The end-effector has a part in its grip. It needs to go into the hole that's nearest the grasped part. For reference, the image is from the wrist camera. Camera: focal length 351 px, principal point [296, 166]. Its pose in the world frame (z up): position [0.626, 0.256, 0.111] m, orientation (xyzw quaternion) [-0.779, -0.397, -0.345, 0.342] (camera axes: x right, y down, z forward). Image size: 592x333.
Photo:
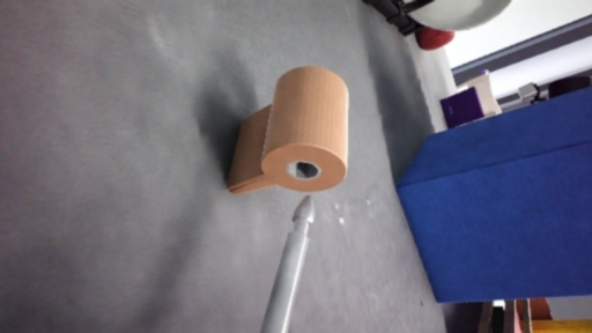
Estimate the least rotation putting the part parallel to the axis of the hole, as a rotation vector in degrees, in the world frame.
[0, 0, 13]
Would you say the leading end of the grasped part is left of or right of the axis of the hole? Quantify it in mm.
3 mm right
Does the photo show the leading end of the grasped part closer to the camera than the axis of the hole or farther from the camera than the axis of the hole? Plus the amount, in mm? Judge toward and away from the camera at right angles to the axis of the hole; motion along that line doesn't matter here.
2 mm farther
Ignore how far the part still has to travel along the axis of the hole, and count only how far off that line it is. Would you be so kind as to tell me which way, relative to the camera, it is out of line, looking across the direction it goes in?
Away from the camera
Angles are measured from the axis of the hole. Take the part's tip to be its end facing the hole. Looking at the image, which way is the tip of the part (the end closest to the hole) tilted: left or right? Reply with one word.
right
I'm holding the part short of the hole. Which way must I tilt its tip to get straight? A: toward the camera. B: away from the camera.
A
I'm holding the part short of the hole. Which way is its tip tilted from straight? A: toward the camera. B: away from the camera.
B
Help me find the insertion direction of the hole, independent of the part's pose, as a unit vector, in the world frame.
[-0.52, 0.86, 0.00]
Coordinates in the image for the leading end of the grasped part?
[308, 197]
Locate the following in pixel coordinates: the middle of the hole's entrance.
[303, 170]
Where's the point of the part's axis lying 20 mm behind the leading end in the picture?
[296, 244]
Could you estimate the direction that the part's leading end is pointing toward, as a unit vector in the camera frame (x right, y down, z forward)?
[0.22, -0.70, 0.68]
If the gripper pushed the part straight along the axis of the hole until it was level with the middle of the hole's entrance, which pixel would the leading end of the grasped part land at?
[310, 173]
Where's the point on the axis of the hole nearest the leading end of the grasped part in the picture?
[301, 194]
